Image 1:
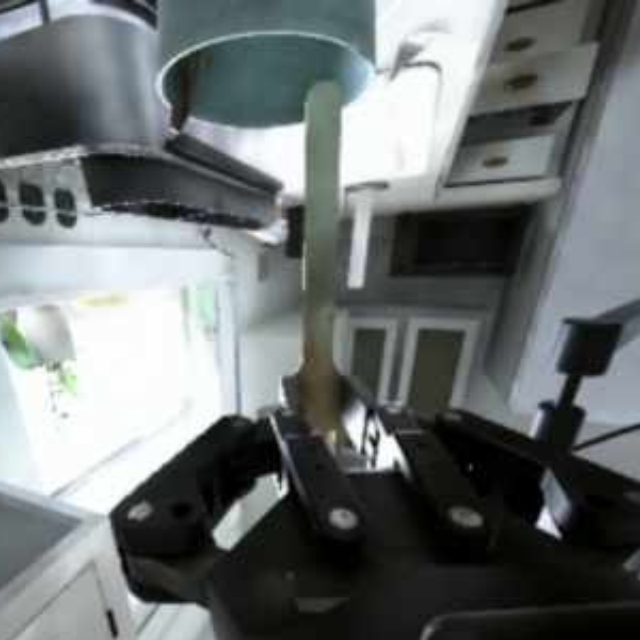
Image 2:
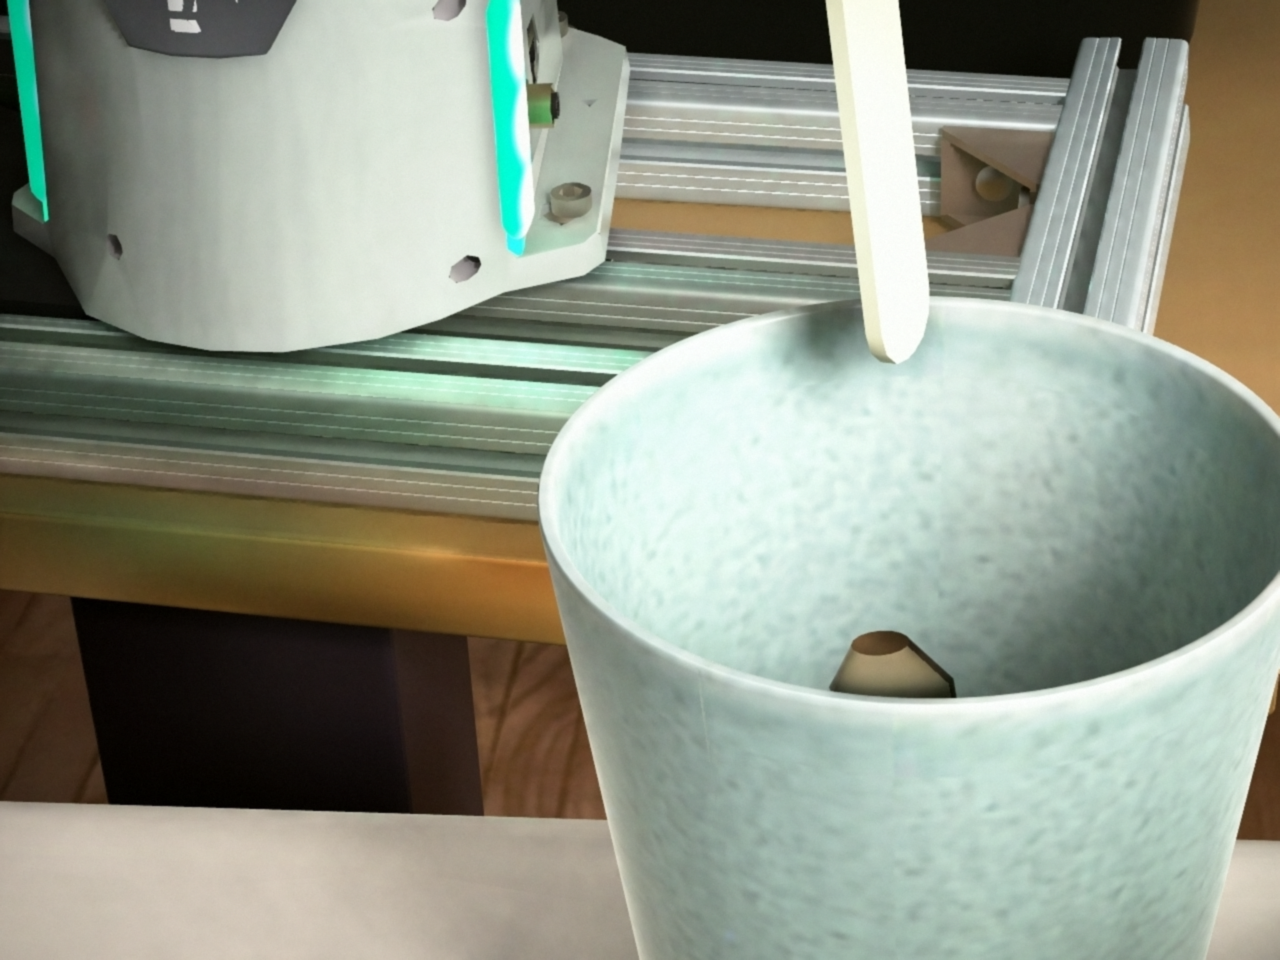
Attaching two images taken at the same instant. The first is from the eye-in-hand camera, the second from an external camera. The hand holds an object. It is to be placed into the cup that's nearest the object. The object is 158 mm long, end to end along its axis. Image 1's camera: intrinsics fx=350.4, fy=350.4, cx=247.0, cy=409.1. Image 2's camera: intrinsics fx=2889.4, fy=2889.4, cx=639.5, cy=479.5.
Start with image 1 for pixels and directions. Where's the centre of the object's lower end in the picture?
(324, 82)
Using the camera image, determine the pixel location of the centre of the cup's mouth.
(264, 93)
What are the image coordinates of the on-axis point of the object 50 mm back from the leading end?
(321, 224)
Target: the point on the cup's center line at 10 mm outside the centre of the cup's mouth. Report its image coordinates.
(264, 122)
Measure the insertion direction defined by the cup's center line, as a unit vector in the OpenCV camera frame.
[-0.02, -0.92, -0.39]
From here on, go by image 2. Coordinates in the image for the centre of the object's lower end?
(902, 354)
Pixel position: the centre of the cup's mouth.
(922, 478)
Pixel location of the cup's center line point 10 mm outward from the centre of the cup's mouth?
(922, 403)
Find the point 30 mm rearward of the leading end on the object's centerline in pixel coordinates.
(877, 127)
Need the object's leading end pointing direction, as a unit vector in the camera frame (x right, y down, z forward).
[0.14, 0.88, 0.46]
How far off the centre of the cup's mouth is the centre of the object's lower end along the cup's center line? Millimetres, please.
2 mm
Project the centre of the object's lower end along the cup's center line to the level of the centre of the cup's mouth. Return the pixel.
(902, 367)
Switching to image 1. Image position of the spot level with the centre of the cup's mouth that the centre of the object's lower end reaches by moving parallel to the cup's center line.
(324, 76)
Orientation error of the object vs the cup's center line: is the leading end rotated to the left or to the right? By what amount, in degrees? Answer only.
left, 1 degree
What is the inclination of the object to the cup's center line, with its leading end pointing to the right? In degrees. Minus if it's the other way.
-1
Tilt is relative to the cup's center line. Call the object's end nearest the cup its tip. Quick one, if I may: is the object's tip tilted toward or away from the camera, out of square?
Away
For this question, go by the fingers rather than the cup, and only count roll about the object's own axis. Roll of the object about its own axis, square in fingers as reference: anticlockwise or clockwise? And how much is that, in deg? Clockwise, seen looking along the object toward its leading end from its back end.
anticlockwise, 1 degree
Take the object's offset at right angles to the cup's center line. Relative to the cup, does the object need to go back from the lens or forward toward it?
Back from the lens, 11 mm.
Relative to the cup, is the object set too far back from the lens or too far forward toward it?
Too far forward toward the lens, 11 mm.
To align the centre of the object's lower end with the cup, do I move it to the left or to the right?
left
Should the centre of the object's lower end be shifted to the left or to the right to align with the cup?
left
